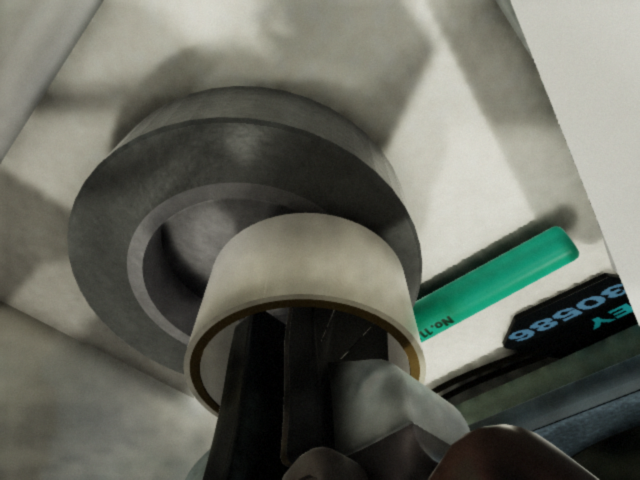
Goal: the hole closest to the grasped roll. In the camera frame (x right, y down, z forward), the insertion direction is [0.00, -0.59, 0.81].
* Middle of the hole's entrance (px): (249,287)
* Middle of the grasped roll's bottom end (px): (308,293)
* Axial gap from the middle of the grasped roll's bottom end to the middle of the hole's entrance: 2.1 mm
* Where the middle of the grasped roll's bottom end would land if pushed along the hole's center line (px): (308,287)
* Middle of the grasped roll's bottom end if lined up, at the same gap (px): (247,293)
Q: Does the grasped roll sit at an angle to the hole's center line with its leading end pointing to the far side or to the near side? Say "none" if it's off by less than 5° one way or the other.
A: none
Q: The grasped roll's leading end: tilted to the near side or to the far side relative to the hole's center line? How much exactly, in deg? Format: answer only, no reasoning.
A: 1° to the near side
